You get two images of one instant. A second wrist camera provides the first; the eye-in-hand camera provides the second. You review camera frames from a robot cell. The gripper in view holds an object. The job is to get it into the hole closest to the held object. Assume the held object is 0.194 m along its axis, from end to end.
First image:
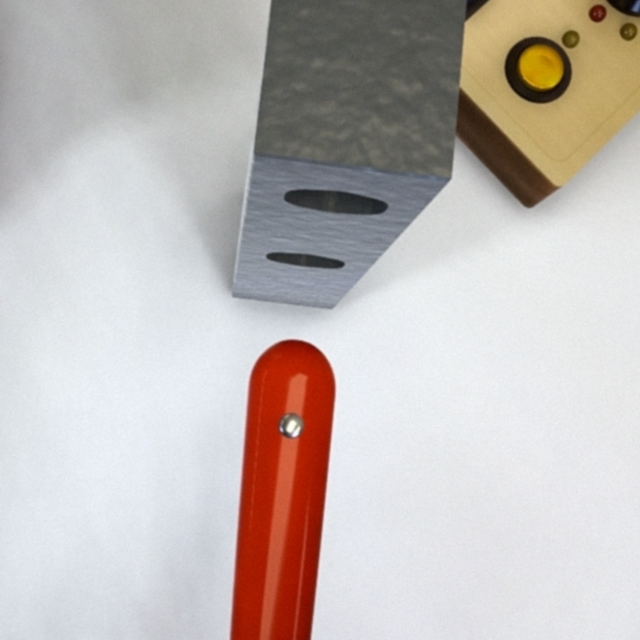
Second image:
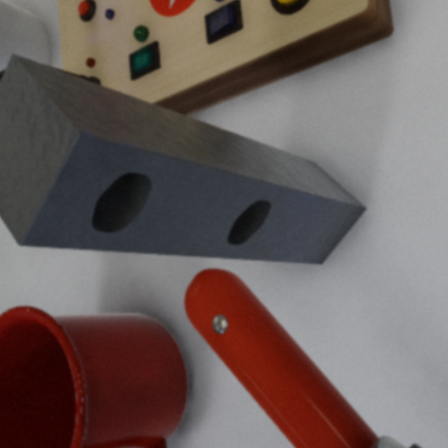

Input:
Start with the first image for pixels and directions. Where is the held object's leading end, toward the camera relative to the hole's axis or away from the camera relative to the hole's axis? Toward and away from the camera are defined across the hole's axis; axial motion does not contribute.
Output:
away

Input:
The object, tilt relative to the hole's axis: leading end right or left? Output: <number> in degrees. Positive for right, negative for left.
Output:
-1.1

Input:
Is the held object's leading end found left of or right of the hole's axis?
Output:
left

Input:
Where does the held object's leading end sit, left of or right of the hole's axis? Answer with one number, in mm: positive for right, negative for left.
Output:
-5

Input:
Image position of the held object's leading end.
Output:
(296, 339)

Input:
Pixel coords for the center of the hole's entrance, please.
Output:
(335, 202)

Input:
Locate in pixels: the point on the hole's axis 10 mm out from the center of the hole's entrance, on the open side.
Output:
(330, 252)

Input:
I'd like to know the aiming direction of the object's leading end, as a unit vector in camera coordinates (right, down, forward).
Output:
[0.08, -0.98, 0.17]

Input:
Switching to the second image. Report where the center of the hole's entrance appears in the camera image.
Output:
(121, 203)

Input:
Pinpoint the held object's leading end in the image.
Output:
(196, 278)

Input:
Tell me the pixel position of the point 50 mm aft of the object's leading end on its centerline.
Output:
(319, 420)

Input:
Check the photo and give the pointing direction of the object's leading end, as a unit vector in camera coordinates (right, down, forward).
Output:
[-0.60, -0.65, 0.47]

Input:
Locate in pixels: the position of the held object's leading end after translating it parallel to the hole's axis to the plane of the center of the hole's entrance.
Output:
(146, 218)

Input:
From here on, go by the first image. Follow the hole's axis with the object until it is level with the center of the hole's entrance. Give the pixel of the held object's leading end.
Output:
(309, 214)

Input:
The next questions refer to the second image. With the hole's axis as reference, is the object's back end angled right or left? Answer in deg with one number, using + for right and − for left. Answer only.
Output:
0.9
